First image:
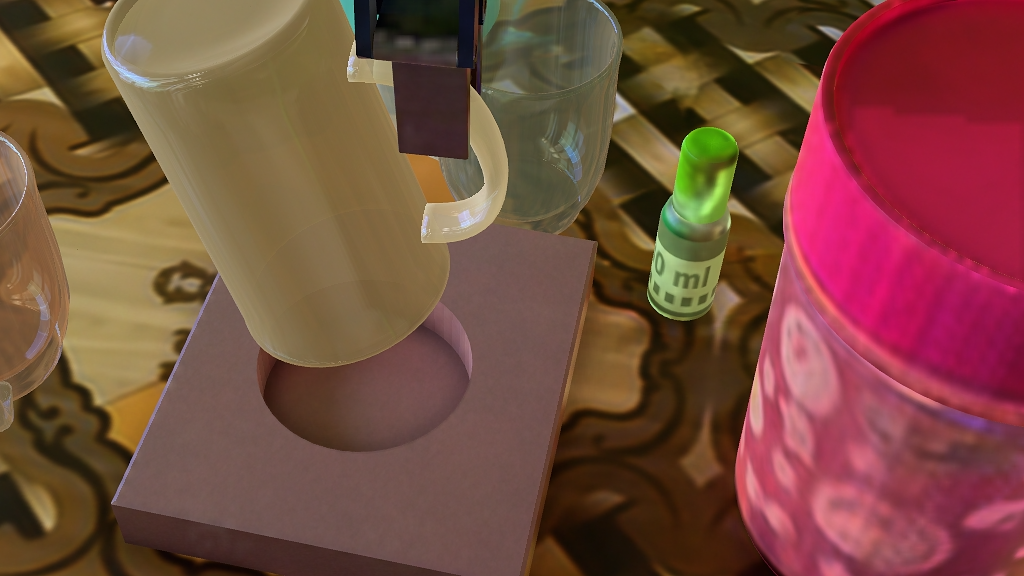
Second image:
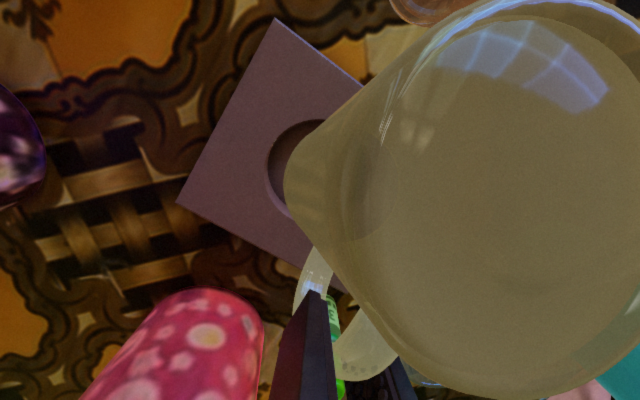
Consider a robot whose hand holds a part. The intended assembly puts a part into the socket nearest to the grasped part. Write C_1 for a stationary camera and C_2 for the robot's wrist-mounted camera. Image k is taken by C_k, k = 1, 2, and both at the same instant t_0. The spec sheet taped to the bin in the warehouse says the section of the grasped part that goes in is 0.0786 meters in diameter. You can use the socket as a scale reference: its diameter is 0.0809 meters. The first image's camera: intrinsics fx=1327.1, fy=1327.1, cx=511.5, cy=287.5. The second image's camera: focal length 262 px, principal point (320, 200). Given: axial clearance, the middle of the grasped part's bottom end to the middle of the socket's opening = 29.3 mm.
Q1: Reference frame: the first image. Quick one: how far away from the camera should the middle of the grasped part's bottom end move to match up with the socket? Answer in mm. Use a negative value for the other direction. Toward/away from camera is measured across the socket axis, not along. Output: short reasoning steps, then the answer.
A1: The first image: leading end at (347, 282), socket at (365, 361)
The second image: leading end at (344, 185), socket at (318, 175)
Let g be the gap along the axis, d the offset away from the first image's camera, and s the offset to the right in the first image
s ≈ -4.1 mm
In the first image it looks 29.4 mm out along the axis: 0.6 g + 0.8 d + 0.01 s = 29.4
In the second image it looks 15.0 mm across the axis (right is positive): 0.89 d - 0.46 s = 15.0
Solving: g = 29.4 mm, d = 14.7 mm
Answer: -14.7

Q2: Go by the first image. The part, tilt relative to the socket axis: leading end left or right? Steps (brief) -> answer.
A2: Leading end at (347, 282)
50 mm back along its center line: (300, 187)
If it were straight, that would be at (338, 187)
The difference has a component of 37.9 px left
At about 2.97 px/mm, that's 37.9 / 2.97 = 12.8 mm
Its tail end leans asin(12.8 / 50) = 15° that way, so its leading end points right
Answer: right

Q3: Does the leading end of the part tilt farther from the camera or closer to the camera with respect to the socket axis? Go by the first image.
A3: closer

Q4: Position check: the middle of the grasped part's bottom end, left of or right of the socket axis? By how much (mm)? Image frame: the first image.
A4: 4.1 mm left

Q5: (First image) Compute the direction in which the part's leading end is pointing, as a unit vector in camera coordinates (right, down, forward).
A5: [0.23, 0.65, 0.73]

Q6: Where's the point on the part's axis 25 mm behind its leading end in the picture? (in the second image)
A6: (357, 186)

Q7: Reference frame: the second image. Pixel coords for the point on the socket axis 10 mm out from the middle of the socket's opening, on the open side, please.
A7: (319, 179)

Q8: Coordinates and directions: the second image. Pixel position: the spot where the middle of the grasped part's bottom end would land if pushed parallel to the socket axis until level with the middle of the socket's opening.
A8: (338, 175)

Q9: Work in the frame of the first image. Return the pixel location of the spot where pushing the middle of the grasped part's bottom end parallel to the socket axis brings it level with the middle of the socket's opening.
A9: (351, 331)
